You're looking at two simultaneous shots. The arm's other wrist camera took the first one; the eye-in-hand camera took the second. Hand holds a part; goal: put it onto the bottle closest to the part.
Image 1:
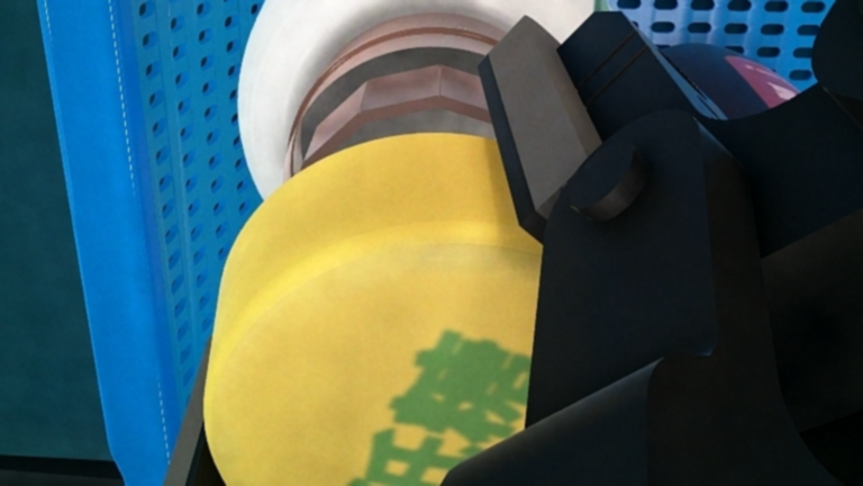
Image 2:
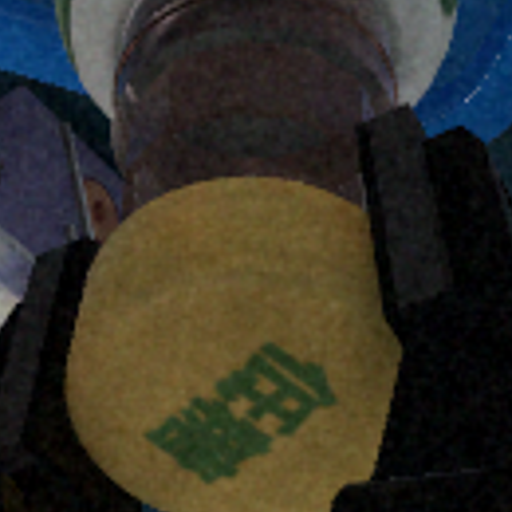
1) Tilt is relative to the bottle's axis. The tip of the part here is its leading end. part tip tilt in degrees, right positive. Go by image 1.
-5.7

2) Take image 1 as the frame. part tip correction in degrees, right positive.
5.7

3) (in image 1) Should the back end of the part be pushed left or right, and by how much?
Left, 5.7°

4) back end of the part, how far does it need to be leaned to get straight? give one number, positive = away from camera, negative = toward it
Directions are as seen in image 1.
-9.0°

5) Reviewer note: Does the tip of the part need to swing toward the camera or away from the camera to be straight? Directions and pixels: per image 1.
The tip needs to swing 9.0° away from the camera.
